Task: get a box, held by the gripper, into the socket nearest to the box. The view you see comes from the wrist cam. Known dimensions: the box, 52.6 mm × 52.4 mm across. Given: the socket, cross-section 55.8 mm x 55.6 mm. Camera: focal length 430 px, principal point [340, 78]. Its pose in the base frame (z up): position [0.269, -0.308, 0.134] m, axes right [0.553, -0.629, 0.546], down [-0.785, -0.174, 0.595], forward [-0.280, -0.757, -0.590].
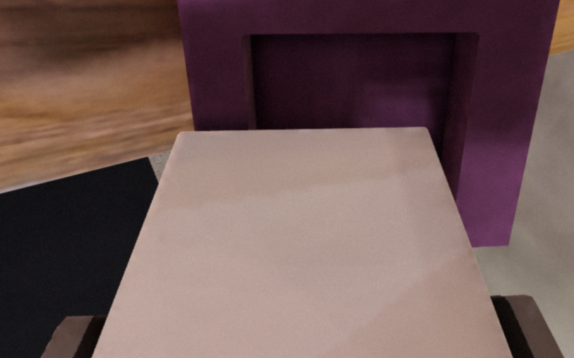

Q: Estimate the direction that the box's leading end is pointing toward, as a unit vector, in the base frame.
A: [0.15, -0.50, -0.85]

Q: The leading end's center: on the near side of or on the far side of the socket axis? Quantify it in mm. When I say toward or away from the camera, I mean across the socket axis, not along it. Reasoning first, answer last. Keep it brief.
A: Leading end at [306, 211], socket at [359, 138]
Gap along the axis ≈ 10.4 mm
Pushed straight in, it lands at [306, 184]
Its miss has a component of 40.3 px to the far side
Scale that way ≈ 3.24 px/mm
Offset = 40.3 / 3.24 = 12.4 mm
Final answer: far side, 12.4 mm

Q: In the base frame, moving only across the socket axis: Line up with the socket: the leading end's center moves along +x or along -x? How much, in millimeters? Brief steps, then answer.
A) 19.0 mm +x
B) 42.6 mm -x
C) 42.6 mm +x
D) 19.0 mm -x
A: Move right ≈ 15.0 mm, along [0.62, -0.64, 0.46]
Move to the far side ≈ -12.4 mm, along [-0.78, -0.51, 0.36]
x: 15.0 × 0.62 + -12.4 × -0.78 = 19.0 mm
Final answer: A

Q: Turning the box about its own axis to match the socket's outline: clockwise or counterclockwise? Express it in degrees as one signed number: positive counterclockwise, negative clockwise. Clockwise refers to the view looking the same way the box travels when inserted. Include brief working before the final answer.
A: Across its leading end, its midline runs from [196, 214] to [413, 207]
Matched to the socket, that would run from [196, 215] to [413, 207]
So it's rolled about 0°
Final answer: 0

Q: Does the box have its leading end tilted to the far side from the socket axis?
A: no

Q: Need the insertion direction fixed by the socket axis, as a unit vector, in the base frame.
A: [0.00, -0.58, -0.81]

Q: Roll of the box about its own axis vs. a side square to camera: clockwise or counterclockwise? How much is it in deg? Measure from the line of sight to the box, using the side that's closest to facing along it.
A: counterclockwise, 1°

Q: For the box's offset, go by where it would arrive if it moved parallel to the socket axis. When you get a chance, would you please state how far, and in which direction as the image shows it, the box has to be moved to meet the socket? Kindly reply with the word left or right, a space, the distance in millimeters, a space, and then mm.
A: right 15.0 mm

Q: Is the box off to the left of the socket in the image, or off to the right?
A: It's off to the left.

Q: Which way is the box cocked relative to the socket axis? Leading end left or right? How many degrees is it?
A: right, 1°
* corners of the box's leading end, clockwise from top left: [177, 129], [427, 124], [401, 270], [211, 279]
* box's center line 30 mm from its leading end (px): [307, 340]
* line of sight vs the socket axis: 31°
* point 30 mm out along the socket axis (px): [378, 218]
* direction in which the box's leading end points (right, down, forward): [-0.07, -0.54, 0.84]
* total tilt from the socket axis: 10°
